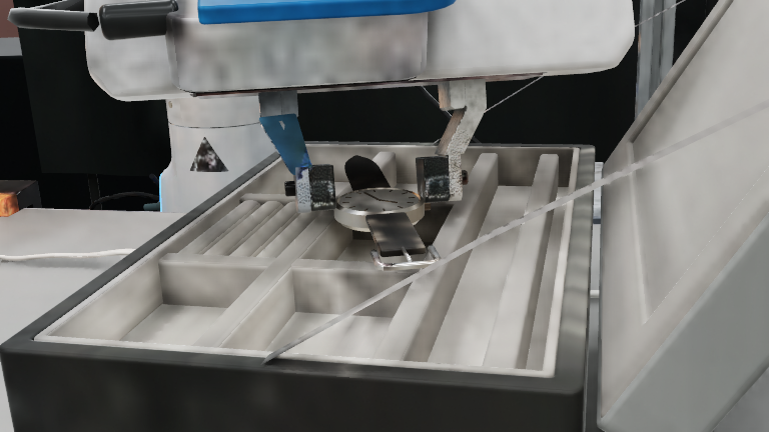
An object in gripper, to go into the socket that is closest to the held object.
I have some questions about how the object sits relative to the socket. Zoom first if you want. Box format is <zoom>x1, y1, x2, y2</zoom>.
<zoom>260, 110, 510, 360</zoom>
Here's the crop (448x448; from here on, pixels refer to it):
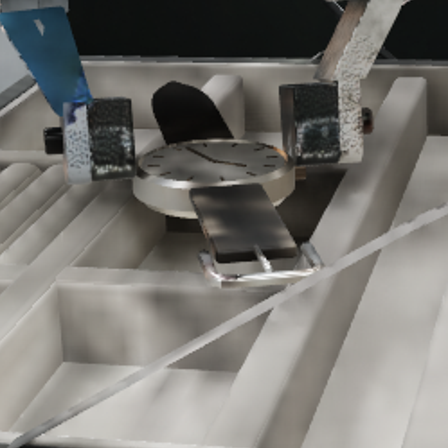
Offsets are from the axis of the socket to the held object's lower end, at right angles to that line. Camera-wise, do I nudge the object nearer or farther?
nearer
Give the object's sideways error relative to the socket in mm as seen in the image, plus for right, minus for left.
-0.8 mm
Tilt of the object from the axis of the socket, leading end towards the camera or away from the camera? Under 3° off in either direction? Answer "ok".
ok
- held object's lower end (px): (214, 195)
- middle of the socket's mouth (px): (219, 213)
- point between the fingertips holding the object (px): (212, 172)
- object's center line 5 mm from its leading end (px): (213, 173)
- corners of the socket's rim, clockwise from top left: (161, 163), (347, 168), (290, 275), (68, 265)
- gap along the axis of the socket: 2.9 mm
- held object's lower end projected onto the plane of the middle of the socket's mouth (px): (214, 208)
